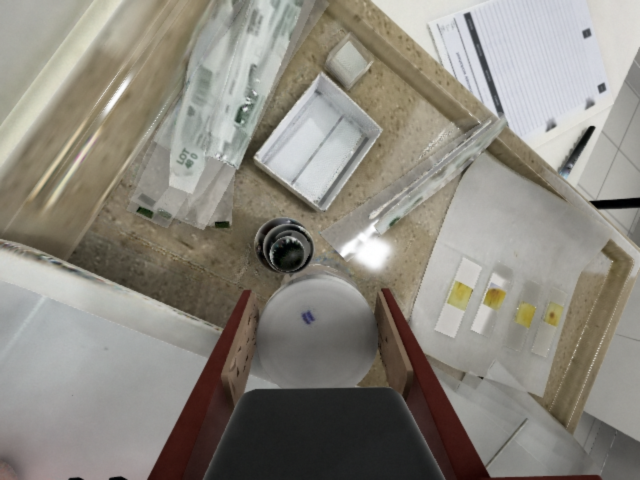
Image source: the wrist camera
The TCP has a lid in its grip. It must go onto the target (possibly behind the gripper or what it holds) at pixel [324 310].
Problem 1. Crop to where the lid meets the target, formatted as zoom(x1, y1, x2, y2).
zoom(190, 230, 400, 440)
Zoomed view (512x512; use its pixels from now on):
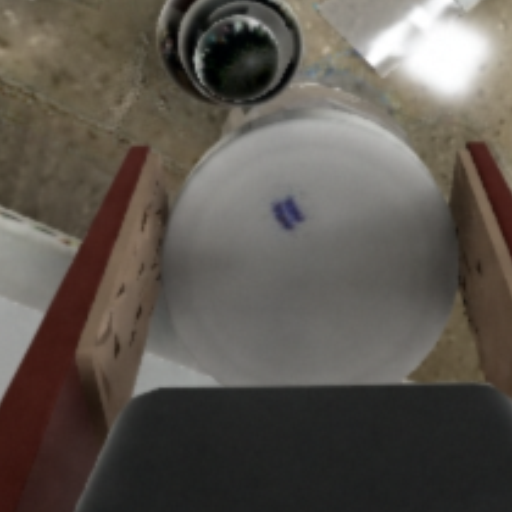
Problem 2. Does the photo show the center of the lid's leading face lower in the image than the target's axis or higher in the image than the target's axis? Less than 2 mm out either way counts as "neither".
neither
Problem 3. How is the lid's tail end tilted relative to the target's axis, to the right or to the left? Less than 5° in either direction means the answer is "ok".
Left
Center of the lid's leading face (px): (310, 247)
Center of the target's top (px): (327, 196)
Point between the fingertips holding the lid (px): (309, 194)
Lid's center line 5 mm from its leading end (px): (310, 258)
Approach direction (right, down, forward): [-0.25, -0.03, 0.97]
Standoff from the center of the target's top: 27 mm
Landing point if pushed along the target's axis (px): (283, 201)
